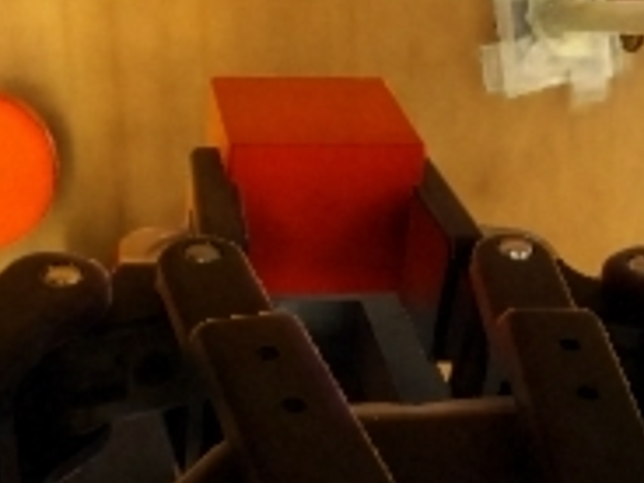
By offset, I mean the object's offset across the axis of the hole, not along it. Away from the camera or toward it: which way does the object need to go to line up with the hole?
toward
